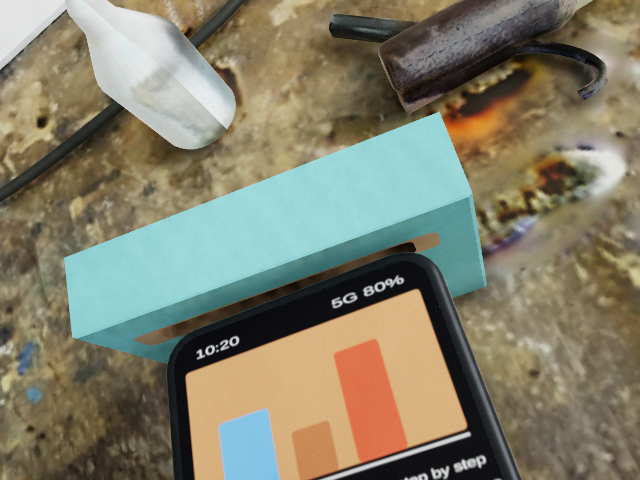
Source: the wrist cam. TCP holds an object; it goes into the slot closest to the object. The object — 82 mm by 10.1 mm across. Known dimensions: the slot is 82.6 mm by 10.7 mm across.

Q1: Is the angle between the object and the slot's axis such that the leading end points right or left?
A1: right
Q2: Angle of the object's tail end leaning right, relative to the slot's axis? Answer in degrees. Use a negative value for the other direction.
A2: -2
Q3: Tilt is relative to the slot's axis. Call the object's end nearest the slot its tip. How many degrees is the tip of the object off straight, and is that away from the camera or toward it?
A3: 11°, away from the camera
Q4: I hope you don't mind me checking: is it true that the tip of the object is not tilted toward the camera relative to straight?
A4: Yes
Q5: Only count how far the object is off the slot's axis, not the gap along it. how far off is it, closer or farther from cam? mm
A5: closer, 7.8 mm
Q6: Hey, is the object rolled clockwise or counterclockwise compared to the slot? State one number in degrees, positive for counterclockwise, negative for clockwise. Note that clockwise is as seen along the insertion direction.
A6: 1
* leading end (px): (295, 297)
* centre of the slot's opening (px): (283, 292)
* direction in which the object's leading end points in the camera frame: [-0.21, -0.80, 0.57]
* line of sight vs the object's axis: 60 degrees
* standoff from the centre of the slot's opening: 5.1 mm
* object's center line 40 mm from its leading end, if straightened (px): (332, 439)
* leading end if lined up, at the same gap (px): (287, 308)
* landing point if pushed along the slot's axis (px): (291, 281)
